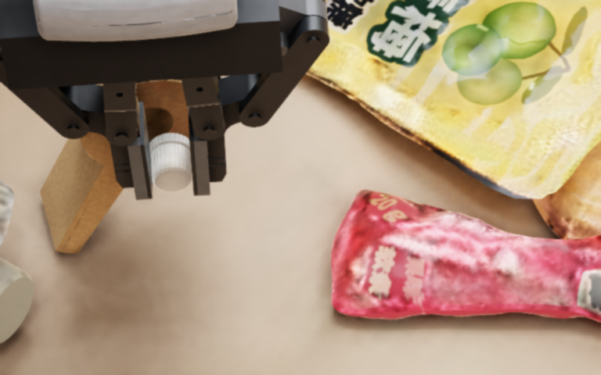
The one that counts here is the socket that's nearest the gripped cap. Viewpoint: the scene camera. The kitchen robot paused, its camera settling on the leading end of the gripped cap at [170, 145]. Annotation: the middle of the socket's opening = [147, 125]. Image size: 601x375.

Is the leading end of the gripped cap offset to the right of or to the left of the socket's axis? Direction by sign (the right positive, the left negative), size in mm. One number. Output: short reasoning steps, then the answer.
Leading end at [170, 145], socket at [147, 125]
Gap along the axis ≈ 9.0 mm
Pushed straight in, it lands at [165, 129]
Its miss has a component of 16.3 px to the right
Scale that way ≈ 2.47 px/mm
Offset = 16.3 / 2.47 = 6.6 mm
=> 6.6
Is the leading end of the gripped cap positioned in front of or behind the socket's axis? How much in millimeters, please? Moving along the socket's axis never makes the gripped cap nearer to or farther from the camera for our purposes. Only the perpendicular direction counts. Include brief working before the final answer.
Leading end at [170, 145], socket at [147, 125]
Gap along the axis ≈ 9.0 mm
Pushed straight in, it lands at [165, 129]
Its miss has a component of 8.5 px away from the viewer
Scale that way ≈ 1.54 px/mm
Offset = 8.5 / 1.54 = 5.5 mm
=> behind, 5.5 mm
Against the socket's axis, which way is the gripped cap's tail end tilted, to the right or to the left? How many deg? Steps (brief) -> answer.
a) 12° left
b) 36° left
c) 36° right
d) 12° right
Leading end at [170, 145]
10 mm back along its center line: [171, 165]
If it were straight, that would be at [176, 164]
The difference has a component of 5.2 px to the left
At about 2.49 px/mm, that's 5.2 / 2.49 = 2.1 mm
Its tail end leans asin(2.1 / 10) = 12° that way, so its leading end points to the right
=> a
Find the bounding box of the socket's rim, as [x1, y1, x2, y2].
[120, 107, 173, 143]
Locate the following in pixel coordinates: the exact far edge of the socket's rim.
[152, 142]
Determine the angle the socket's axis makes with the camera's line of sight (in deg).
51°
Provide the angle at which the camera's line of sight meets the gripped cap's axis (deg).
52°
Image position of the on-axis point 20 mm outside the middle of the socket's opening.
[158, 163]
